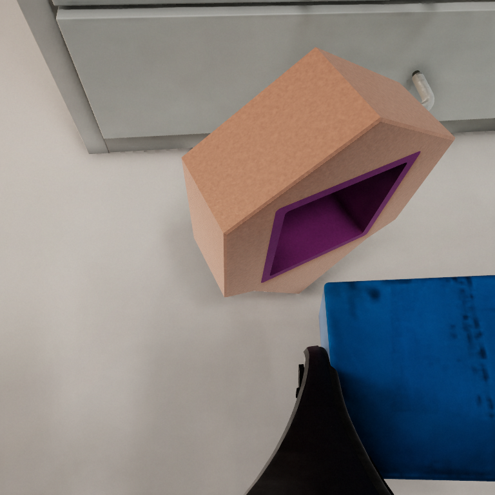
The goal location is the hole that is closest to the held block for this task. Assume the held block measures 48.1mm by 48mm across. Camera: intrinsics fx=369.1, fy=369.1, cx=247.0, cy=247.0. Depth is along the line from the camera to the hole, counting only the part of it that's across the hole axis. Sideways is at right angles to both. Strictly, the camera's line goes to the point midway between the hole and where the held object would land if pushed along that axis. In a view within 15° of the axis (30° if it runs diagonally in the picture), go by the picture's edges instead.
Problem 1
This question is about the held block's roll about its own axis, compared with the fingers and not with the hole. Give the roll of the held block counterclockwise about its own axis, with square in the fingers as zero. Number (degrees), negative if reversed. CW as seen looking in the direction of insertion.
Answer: +6
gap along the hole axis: 35.3 mm
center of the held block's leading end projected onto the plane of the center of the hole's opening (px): (335, 217)
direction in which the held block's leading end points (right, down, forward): [-0.01, -0.93, 0.36]

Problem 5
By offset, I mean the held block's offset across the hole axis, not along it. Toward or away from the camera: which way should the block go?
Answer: Away from the camera

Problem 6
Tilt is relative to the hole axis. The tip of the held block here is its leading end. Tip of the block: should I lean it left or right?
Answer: Left.

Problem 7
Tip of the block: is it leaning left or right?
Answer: Right.
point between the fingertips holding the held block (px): (403, 372)
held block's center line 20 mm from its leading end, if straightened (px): (433, 351)

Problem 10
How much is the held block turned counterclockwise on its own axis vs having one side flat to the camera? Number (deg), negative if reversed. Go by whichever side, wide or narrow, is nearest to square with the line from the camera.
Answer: -14
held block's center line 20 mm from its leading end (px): (403, 360)
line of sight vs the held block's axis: 78 degrees
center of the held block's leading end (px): (393, 297)

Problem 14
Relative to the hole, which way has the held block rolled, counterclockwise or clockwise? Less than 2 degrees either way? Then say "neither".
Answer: counterclockwise

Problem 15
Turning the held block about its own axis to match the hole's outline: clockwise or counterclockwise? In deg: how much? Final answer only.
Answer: 13 degrees clockwise
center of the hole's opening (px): (331, 225)
